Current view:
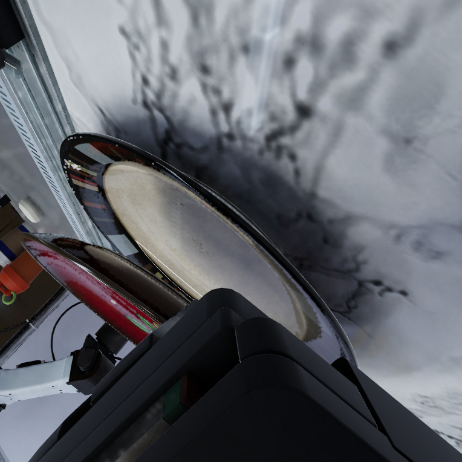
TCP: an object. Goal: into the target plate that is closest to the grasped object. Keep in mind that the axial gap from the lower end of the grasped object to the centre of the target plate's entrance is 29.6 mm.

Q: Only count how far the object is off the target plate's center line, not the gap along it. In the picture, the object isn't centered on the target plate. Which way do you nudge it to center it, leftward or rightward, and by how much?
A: Leftward, 1.6 mm

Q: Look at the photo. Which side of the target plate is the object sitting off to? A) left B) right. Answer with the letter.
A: B

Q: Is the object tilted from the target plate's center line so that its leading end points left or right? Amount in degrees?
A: 6° left

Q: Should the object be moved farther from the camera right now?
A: Yes
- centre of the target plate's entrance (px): (180, 270)
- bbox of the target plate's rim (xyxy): [64, 141, 347, 392]
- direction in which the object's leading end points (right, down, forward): [0.57, -0.71, 0.42]
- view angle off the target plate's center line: 75°
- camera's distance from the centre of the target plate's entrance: 26.2 cm
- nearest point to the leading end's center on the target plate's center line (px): (150, 305)
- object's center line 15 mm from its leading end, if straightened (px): (140, 322)
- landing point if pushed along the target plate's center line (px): (190, 261)
